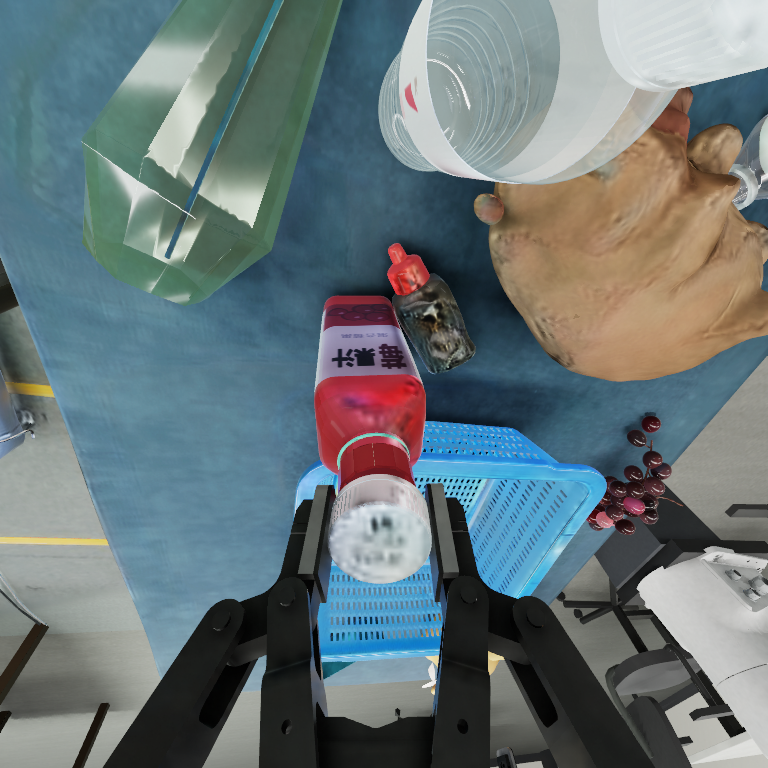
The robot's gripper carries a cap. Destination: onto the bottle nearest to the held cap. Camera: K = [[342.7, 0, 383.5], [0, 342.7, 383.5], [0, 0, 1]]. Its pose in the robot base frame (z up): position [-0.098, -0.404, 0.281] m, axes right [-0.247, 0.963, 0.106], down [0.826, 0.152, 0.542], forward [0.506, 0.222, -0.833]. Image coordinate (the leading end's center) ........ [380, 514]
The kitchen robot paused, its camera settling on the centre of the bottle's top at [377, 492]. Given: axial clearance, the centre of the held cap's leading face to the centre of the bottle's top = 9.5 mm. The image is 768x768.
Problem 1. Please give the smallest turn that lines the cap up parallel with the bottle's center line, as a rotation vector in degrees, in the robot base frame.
[-9, 12, 0]
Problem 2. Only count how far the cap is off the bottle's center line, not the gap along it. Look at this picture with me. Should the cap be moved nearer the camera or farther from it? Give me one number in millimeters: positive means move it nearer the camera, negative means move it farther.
+2 mm
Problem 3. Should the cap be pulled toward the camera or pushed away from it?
pulled
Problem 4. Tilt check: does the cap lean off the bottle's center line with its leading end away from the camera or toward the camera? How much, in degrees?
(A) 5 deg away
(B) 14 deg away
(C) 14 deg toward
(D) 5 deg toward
B
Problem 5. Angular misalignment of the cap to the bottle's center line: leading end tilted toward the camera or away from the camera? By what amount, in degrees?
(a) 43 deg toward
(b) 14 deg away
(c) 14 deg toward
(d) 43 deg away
b
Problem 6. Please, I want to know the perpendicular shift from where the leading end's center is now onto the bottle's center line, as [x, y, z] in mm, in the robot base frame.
[-2.1, -0.8, 0.0]
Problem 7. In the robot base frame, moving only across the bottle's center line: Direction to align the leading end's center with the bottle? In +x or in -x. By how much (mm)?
-x, 2 mm
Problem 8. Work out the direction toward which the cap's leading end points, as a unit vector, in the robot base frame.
[0.20, 0.16, -0.97]
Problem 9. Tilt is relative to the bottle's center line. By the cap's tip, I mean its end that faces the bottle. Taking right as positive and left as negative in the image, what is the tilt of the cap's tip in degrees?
5°
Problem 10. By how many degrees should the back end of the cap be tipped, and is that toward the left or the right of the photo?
5°, toward the right.
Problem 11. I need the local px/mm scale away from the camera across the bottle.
1.5
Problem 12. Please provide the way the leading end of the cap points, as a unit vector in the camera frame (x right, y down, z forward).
[0.00, -0.34, 0.94]
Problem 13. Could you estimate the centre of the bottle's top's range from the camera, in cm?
15.7 cm
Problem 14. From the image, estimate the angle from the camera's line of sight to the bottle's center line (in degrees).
51 deg
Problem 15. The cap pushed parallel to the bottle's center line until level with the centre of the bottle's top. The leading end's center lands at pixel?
[377, 496]
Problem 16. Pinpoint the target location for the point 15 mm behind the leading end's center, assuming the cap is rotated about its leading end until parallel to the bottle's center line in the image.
[383, 548]
